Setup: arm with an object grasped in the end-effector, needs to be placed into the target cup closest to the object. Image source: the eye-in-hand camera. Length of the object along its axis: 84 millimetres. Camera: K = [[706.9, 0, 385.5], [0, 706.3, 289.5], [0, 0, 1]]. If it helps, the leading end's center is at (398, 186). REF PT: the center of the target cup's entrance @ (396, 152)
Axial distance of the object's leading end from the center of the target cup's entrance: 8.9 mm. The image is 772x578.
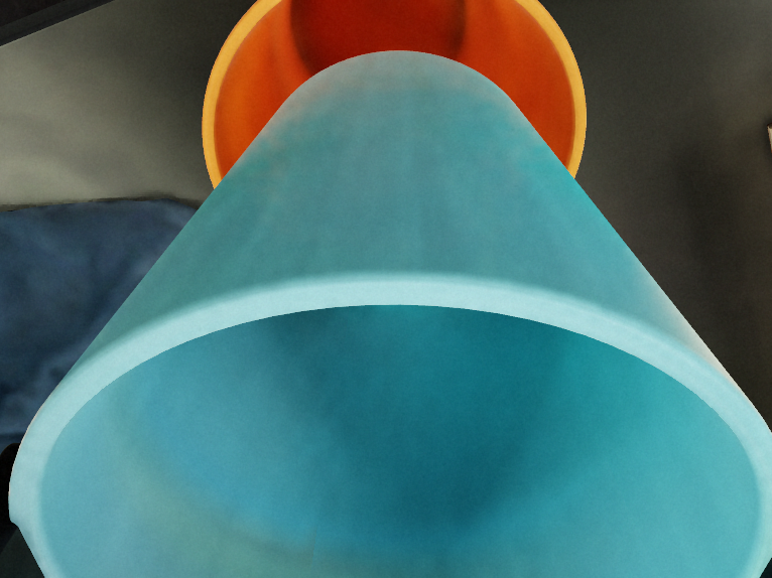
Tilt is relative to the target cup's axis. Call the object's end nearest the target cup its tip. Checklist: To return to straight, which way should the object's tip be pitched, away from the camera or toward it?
The tip should be pitched 2° toward the camera.
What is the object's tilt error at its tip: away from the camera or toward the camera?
The tip is off by 2° away from the camera.
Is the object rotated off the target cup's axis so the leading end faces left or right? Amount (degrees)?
Right, 4°
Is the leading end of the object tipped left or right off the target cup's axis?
Right
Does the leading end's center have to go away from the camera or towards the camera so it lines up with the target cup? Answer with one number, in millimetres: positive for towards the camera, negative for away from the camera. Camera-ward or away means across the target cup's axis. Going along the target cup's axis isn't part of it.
2.8
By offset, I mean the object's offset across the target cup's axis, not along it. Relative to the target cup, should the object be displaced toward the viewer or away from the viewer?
Toward the viewer
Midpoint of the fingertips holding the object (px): (397, 453)
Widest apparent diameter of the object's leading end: 279 px
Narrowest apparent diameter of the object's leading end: 247 px
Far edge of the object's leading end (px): (412, 295)
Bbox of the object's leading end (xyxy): [259, 47, 537, 296]
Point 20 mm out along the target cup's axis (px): (403, 204)
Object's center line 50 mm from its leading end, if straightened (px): (420, 365)
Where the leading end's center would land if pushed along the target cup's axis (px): (395, 165)
